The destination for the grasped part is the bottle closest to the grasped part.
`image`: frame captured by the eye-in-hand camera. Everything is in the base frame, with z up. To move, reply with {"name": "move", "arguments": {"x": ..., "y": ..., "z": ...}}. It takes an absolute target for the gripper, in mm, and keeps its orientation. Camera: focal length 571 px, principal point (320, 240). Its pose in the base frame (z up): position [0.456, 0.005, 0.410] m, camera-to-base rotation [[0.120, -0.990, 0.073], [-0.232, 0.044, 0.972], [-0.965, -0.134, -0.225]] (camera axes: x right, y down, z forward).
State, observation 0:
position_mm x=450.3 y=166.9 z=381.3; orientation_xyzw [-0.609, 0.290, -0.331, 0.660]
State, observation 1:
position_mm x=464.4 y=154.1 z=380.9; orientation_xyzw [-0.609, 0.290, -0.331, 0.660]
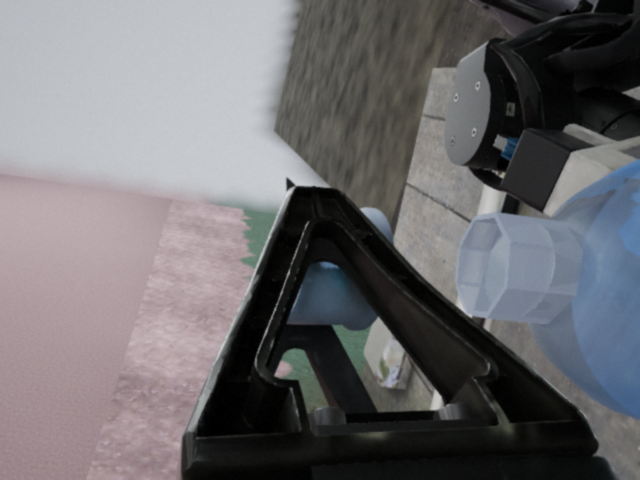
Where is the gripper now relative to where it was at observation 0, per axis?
x=14.1 y=-12.8 z=-0.4

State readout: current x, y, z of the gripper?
x=464.4 y=154.1 z=380.9

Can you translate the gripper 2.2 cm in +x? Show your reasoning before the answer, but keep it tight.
Now at x=464.4 y=154.1 z=380.9
Move by x=22.0 y=0.0 z=0.0
x: 464.4 + 22.0 = 486.4
y: 154.1 + 0.0 = 154.1
z: 380.9 + 0.0 = 380.9
So: {"name": "move", "arguments": {"x": 486.4, "y": 154.1, "z": 380.9}}
